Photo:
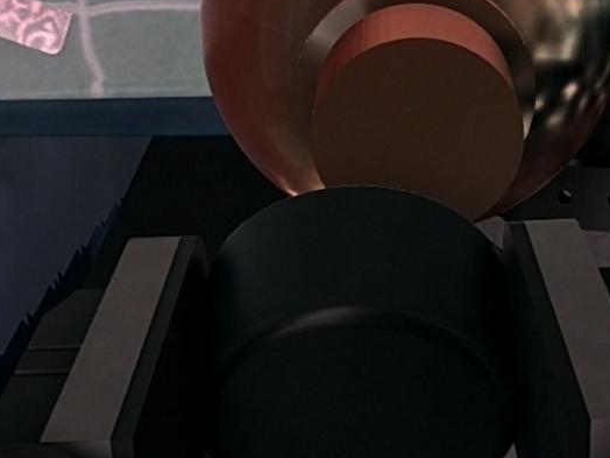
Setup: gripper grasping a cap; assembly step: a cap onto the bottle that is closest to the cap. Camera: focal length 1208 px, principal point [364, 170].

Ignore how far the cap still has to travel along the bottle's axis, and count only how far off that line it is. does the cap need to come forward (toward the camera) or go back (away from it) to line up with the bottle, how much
forward, 7.6 mm

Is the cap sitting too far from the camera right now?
Yes

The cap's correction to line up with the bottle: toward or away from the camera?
Toward

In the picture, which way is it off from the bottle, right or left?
left

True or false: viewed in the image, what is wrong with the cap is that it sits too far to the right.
False

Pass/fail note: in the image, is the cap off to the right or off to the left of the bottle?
Off to the left

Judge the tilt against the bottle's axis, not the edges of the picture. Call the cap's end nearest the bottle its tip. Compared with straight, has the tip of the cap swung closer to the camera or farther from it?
closer
